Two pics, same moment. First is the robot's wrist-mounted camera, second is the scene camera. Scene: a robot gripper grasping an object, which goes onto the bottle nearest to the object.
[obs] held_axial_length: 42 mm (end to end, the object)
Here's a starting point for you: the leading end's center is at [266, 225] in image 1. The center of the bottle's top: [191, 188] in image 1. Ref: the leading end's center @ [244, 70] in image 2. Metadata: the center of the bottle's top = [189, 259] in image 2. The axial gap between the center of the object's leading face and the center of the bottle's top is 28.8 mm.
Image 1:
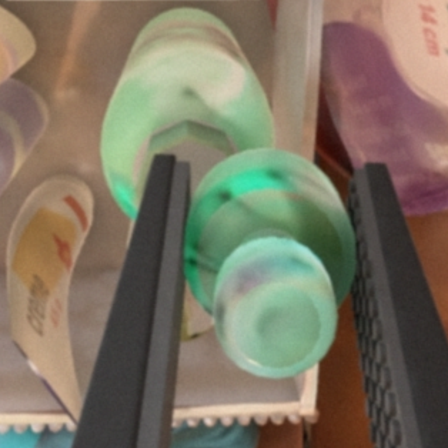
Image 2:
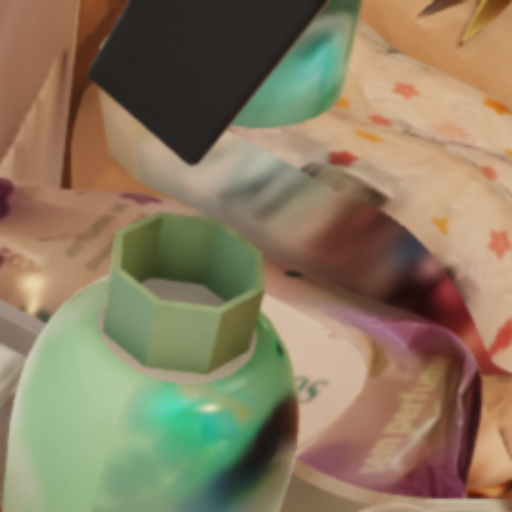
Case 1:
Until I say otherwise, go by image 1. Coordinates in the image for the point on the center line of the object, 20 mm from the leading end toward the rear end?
[269, 264]
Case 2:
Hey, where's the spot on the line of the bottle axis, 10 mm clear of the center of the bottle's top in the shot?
[191, 203]
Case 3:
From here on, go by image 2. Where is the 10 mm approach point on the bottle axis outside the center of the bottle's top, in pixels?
[199, 212]
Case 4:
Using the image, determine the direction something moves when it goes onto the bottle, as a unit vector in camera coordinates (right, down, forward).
[-0.18, 0.70, 0.69]
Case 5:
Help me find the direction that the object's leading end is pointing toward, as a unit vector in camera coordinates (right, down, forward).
[-0.10, 0.67, 0.74]
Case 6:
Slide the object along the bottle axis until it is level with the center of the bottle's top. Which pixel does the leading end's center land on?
[214, 212]
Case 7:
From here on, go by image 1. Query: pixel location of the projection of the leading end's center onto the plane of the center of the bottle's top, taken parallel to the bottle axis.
[252, 178]
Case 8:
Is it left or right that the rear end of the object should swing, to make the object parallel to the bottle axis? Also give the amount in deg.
4° right
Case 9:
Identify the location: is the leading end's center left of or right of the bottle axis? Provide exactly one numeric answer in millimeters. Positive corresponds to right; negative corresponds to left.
15.8
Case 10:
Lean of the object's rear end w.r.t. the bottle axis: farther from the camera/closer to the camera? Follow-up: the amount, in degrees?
4° closer
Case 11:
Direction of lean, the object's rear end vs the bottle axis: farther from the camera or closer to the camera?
Closer
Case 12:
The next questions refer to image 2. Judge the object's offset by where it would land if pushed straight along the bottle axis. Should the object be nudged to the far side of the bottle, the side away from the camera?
No
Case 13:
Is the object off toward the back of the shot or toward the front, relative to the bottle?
Toward the back
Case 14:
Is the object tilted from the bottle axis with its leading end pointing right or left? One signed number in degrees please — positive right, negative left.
4
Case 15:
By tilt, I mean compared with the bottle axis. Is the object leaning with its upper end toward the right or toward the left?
Its upper end is leaning toward the left.
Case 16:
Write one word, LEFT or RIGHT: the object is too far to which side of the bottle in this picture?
RIGHT
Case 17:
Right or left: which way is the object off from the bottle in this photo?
It's off to the right.
